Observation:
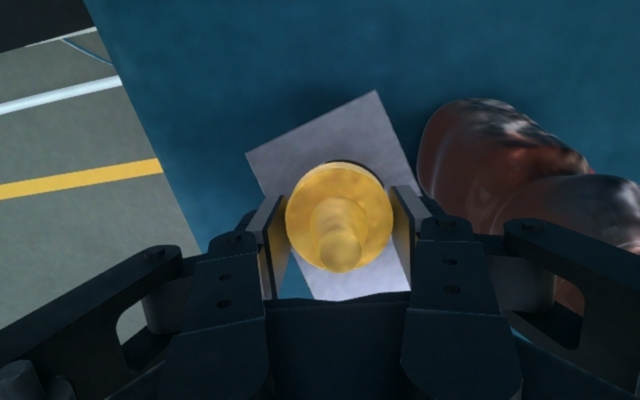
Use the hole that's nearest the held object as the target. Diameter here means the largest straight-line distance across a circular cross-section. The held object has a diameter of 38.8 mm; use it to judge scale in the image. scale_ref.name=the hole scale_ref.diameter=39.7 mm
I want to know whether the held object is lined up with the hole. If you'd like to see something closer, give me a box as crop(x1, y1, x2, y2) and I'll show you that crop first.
crop(240, 120, 420, 300)
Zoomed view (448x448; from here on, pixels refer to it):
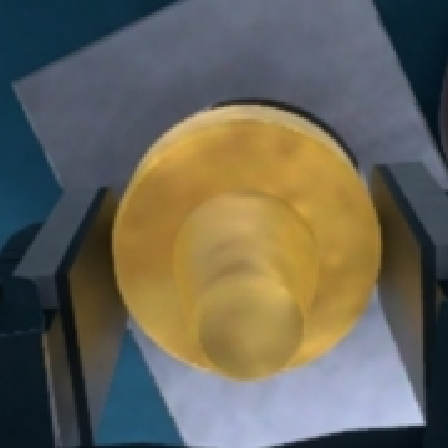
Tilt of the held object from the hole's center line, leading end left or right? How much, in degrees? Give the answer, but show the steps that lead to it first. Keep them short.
Leading end at [245, 223]
30 mm back along its center line: [246, 287]
If it were straight, that would be at [229, 261]
The difference has a component of 16.7 px right
At about 7.75 px/mm, that's 16.7 / 7.75 = 2.2 mm
Its tail end leans asin(2.2 / 30) = 4° that way, so its leading end points left
So: Left, 4 degrees
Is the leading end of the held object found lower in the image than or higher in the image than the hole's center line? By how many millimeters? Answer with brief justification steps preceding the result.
Leading end at [245, 223], hole at [251, 216]
Gap along the axis ≈ 7.7 mm
Pushed straight in, it lands at [248, 215]
Its miss has a component of 0.8 px toward the top of the picture
Scale that way ≈ 5.86 px/mm
Offset = 0.8 / 5.86 = 0.1 mm
So: Higher, 0.1 mm
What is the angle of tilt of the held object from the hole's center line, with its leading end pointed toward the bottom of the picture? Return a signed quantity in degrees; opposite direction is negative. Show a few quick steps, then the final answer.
Leading end at [245, 223]
30 mm back along its center line: [246, 287]
If it were straight, that would be at [229, 261]
The difference has a component of 25.7 px toward the bottom of the picture
At about 7.6 px/mm, that's 25.7 / 7.6 = 3.4 mm
Its tail end leans asin(3.4 / 30) = 7° that way, so its leading end points toward the top of the picture
So: -7
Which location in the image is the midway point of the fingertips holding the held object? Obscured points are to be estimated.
[247, 250]
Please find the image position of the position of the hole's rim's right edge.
[371, 218]
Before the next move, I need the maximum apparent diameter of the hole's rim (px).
236 px
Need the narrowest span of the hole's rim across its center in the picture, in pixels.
231 px
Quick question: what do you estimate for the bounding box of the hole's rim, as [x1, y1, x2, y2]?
[136, 99, 370, 330]
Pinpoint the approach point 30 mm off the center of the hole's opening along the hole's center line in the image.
[238, 251]
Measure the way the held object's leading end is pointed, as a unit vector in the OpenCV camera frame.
[0.04, -0.25, 0.97]
